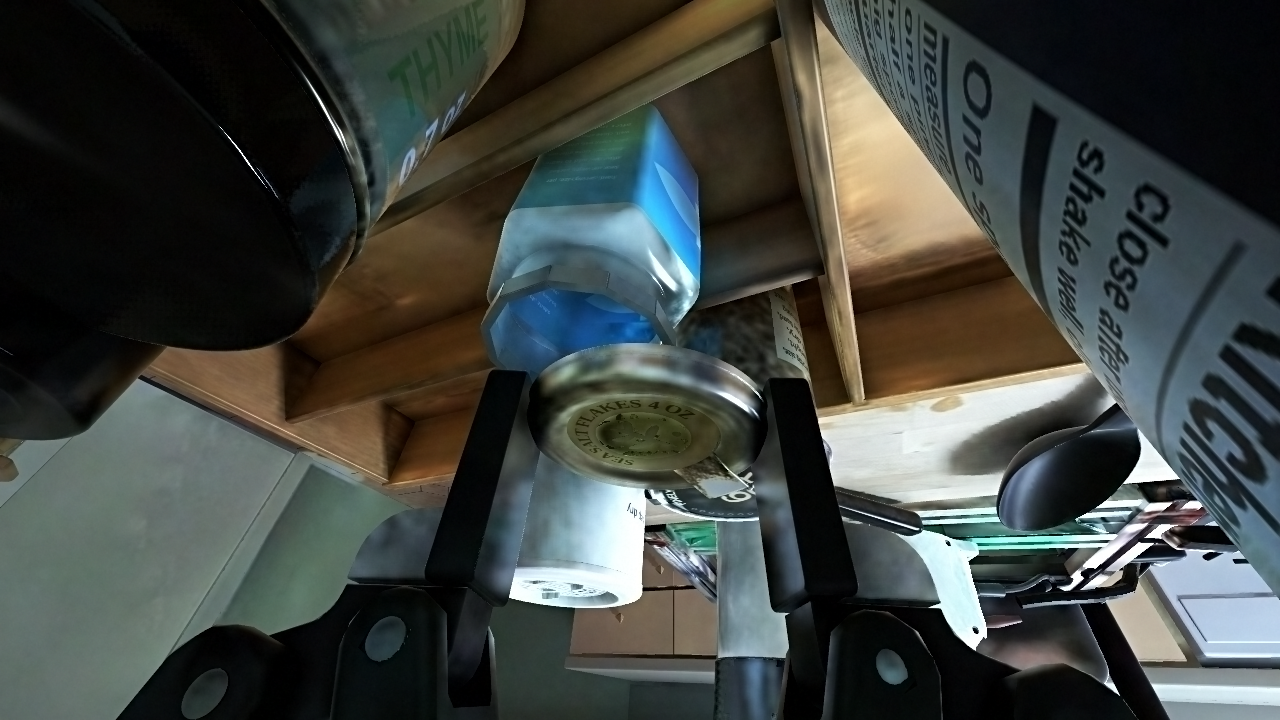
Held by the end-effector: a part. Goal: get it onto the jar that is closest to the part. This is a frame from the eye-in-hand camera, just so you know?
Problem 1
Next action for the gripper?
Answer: Move the part 16.2 mm to the left and 1.6 mm toward the viewer. Then slide it straight on.
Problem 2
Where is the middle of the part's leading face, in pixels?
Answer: [647, 418]
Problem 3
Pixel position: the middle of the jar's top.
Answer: [579, 355]
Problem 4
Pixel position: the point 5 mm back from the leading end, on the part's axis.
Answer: [645, 439]
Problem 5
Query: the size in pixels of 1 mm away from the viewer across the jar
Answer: 2.8
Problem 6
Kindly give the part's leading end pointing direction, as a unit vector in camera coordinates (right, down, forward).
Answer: [0.07, -0.78, 0.62]
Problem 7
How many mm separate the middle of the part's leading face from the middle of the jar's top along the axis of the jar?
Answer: 13.1 mm
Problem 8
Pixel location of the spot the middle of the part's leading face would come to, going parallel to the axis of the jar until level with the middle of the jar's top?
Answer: [649, 368]
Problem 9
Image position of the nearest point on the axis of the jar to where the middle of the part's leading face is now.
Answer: [569, 404]
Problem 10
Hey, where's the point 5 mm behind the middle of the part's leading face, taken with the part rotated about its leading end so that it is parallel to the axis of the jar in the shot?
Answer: [645, 439]
